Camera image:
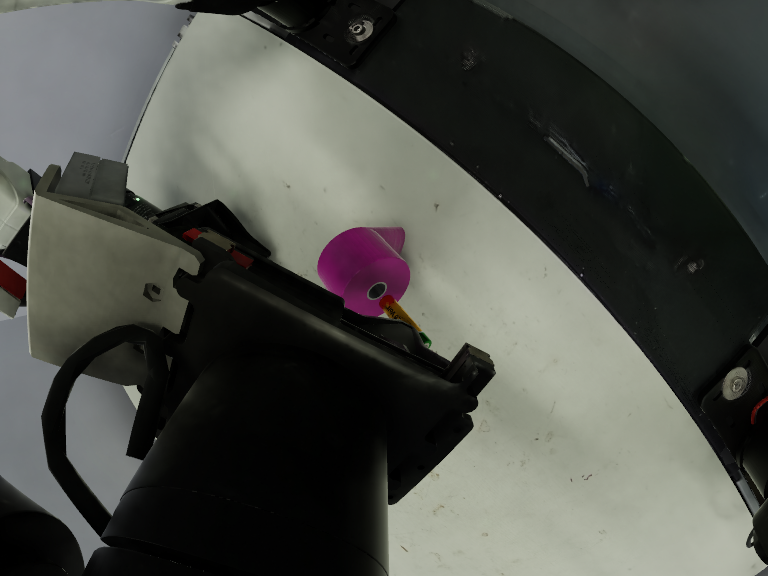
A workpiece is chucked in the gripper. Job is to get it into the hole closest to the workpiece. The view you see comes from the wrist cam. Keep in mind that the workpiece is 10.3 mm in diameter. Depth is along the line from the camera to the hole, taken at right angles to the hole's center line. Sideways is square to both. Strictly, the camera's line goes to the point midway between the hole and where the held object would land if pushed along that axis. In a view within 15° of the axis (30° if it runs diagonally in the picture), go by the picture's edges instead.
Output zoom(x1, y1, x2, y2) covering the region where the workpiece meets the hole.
zoom(330, 240, 430, 340)
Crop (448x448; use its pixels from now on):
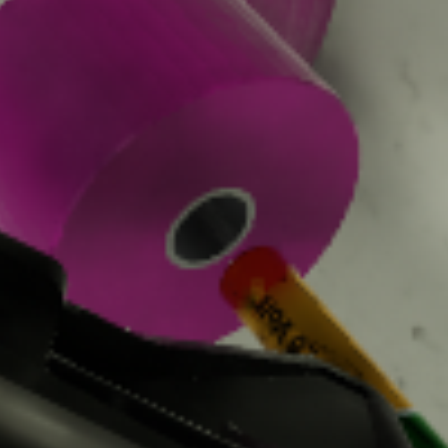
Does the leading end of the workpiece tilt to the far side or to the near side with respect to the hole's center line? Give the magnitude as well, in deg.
3° to the far side
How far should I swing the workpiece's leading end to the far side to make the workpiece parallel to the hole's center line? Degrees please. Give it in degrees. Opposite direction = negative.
-3
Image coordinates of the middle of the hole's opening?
(210, 228)
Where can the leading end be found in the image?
(249, 272)
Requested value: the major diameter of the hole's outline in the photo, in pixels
86
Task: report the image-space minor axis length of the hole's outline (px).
52
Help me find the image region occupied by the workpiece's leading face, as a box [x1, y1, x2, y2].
[217, 243, 280, 302]
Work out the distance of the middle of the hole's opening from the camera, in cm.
22.9 cm
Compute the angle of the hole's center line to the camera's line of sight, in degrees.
53
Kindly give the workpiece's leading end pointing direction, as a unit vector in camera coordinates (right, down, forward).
[-0.50, -0.58, 0.64]
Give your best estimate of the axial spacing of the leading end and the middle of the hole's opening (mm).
10.2
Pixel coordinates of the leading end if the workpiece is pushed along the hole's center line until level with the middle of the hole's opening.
(212, 227)
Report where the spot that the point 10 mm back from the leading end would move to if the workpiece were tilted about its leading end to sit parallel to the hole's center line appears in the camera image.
(287, 320)
